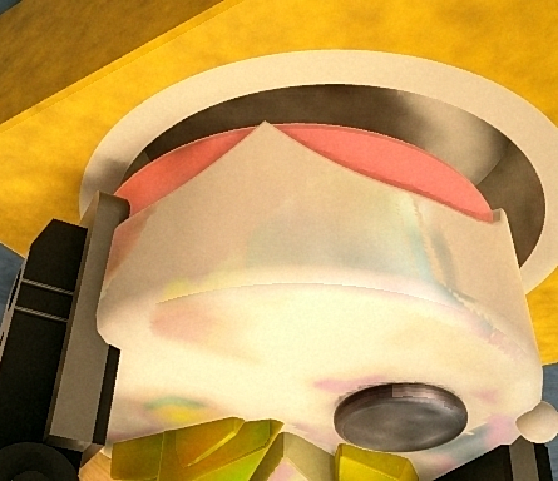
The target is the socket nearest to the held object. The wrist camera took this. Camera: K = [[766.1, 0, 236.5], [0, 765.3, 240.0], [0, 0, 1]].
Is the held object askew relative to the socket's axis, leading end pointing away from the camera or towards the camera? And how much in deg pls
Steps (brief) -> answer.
If it were straight, the held object would be seen about 57° from end-on
It's seen about 54° from end-on
Its tail end leans 57 - 54 = 3° towards the camera, so its leading end points away from the camera
So: Away, 3 degrees

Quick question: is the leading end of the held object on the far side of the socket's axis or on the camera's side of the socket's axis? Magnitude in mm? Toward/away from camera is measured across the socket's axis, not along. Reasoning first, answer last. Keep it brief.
Leading end at (292, 261), socket at (323, 238)
Gap along the axis ≈ 3.7 mm
Pushed straight in, it lands at (293, 243)
Its miss has a component of 5.5 px away from the camera
Scale that way ≈ 3.31 px/mm
Offset = 5.5 / 3.31 = 1.7 mm
So: Far side, 1.7 mm

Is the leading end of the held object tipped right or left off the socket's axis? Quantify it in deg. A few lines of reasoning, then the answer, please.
Leading end at (292, 261)
30 mm back along its center line: (294, 425)
If it were straight, that would be at (289, 429)
The difference has a component of 5.3 px right
At about 6.75 px/mm, that's 5.3 / 6.75 = 0.8 mm
Its tail end leans asin(0.8 / 30) = 2° that way, so its leading end points left
So: Left, 2 degrees

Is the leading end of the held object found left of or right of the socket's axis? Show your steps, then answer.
Leading end at (292, 261), socket at (323, 238)
Gap along the axis ≈ 3.7 mm
Pushed straight in, it lands at (293, 243)
Its miss has a component of 30.3 px left
Scale that way ≈ 5.8 px/mm
Offset = 30.3 / 5.8 = 5.2 mm
So: Left

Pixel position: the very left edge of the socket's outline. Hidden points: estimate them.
(118, 237)

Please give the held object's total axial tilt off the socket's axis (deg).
3 degrees
